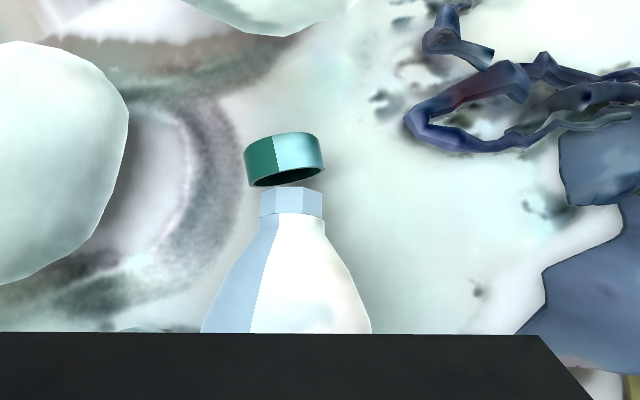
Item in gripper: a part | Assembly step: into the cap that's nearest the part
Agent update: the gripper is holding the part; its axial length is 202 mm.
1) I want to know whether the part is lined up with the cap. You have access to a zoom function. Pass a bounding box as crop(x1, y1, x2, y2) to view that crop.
crop(190, 150, 430, 390)
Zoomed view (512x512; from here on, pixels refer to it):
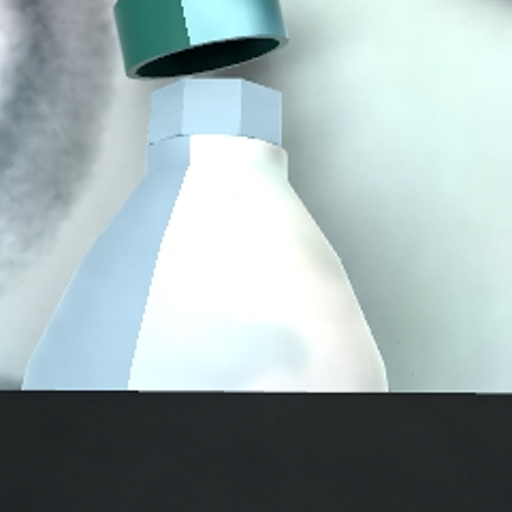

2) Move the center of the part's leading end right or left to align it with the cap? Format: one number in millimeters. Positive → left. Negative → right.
0.1

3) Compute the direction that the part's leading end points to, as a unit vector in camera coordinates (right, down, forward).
[0.00, -0.95, 0.32]

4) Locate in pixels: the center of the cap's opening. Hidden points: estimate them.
(208, 59)

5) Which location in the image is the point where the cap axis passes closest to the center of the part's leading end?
(217, 98)

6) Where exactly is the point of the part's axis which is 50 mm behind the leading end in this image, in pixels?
(210, 350)

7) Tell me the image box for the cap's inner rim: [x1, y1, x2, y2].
[135, 37, 279, 77]

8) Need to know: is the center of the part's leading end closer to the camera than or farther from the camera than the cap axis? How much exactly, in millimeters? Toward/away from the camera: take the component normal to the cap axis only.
Unclear from this view: probably between 1.0 mm farther and 12.0 mm farther. I'd look again from closer, or from another side.

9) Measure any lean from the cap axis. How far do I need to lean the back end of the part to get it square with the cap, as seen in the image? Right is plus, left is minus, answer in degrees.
14°

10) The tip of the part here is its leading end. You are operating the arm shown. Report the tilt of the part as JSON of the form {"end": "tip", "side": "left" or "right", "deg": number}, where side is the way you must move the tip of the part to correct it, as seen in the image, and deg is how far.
{"end": "tip", "side": "left", "deg": 14}

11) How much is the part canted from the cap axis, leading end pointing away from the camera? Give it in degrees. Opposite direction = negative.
13

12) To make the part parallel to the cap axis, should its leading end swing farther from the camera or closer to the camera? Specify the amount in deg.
closer, 13°

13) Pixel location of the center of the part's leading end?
(218, 101)

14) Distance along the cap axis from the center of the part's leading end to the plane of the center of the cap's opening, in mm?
8.4 mm

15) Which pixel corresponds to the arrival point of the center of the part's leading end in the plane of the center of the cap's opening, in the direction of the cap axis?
(210, 63)
